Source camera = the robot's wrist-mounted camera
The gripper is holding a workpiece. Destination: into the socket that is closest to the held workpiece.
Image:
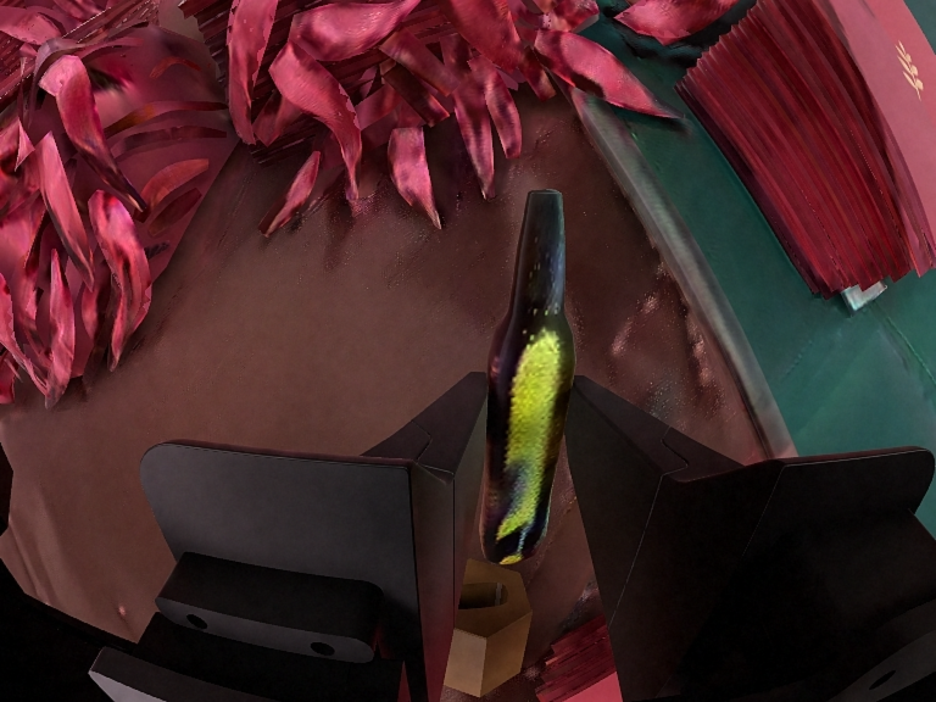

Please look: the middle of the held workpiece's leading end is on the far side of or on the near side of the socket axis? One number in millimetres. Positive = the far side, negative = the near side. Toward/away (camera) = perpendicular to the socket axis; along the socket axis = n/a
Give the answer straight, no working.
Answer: 2.4
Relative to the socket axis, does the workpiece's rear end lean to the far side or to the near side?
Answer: near side
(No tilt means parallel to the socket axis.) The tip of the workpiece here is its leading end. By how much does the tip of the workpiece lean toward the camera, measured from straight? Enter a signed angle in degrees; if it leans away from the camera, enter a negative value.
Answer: -15°
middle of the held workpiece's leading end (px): (509, 558)
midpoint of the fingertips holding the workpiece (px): (517, 395)
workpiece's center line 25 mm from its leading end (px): (515, 510)
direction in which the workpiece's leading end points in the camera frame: [-0.01, 0.84, 0.54]
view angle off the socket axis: 43 degrees
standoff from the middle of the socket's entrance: 16.4 mm
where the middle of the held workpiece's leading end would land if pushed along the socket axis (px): (504, 592)
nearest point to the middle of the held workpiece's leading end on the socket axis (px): (480, 560)
